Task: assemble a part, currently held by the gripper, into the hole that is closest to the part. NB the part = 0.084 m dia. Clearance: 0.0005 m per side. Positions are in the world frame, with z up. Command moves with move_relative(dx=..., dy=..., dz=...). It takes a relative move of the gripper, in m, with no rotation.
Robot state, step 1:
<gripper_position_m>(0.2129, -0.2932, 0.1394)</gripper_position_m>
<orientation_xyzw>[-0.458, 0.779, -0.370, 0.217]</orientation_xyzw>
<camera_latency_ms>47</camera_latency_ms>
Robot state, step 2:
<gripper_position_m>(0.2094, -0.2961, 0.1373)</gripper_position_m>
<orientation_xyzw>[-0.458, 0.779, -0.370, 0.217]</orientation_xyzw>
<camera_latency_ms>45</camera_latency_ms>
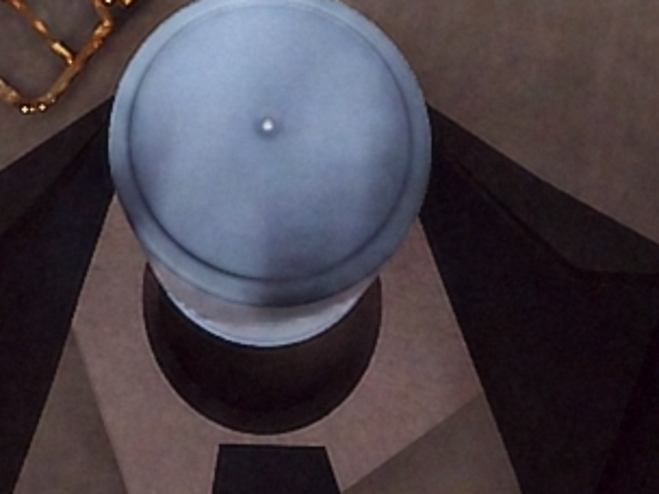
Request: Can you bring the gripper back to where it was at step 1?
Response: move_relative(dx=0.0035, dy=0.0029, dz=0.0021)
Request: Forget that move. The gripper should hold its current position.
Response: move_relative(dx=0.0000, dy=0.0000, dz=0.0000)
